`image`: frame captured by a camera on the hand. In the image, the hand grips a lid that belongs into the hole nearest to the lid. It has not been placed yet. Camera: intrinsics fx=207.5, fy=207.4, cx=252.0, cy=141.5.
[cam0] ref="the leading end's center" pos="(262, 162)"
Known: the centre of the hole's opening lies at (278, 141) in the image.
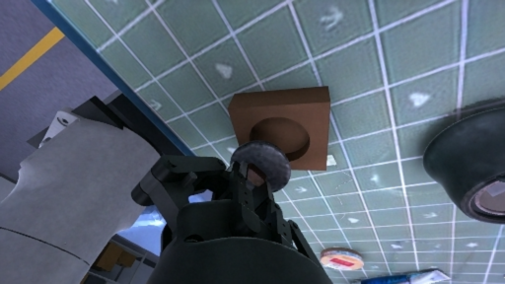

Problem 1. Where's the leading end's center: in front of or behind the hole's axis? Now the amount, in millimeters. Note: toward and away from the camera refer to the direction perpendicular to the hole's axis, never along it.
behind, 18 mm
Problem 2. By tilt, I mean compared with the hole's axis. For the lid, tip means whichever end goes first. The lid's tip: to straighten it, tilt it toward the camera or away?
Toward, by 13°.
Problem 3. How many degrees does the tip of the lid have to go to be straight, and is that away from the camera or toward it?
13°, toward the camera
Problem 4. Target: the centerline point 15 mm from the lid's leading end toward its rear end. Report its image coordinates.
(258, 171)
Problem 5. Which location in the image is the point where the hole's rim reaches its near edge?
(283, 117)
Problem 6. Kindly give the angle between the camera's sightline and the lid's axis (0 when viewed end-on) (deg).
37°
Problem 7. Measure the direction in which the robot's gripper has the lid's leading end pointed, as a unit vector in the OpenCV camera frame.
[0.25, -0.48, 0.84]
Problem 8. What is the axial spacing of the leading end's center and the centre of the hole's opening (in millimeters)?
15 mm
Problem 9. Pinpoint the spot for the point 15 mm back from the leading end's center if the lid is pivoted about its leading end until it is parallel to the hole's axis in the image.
(259, 174)
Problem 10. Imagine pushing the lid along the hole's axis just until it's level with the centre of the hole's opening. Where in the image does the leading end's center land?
(264, 151)
